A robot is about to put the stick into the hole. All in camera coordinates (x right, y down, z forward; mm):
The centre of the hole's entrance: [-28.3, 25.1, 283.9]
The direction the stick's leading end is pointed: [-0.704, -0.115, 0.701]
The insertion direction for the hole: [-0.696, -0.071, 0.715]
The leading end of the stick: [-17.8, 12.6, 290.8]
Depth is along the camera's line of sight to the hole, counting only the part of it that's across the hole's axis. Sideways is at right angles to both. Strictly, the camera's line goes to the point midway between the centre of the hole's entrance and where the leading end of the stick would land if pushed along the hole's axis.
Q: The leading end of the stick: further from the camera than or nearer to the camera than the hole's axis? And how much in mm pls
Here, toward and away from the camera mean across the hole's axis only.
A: 10 mm further

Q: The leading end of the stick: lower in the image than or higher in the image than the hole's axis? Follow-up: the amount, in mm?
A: 15 mm higher

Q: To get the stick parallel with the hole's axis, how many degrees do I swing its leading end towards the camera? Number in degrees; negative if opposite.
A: -1

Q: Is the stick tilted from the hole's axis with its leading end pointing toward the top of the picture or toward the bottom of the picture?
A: Up
